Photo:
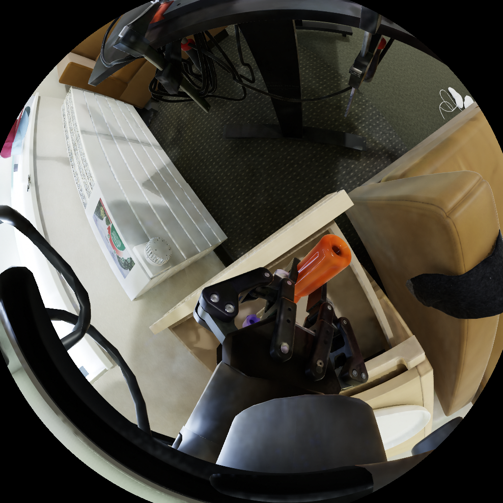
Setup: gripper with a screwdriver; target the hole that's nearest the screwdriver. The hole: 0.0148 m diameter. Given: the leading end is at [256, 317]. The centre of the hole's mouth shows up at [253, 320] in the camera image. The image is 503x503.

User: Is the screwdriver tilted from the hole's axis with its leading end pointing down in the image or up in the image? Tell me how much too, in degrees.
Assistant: Down, 0.7°
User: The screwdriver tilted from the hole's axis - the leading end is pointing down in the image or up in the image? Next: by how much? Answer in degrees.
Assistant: Down, 0.7°
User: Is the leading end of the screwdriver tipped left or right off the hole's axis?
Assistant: Left
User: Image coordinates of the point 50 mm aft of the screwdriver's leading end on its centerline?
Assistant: [269, 307]
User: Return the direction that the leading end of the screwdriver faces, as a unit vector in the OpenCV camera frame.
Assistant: [-0.31, 0.56, 0.77]
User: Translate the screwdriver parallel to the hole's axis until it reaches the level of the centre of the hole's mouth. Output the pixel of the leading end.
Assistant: [252, 321]
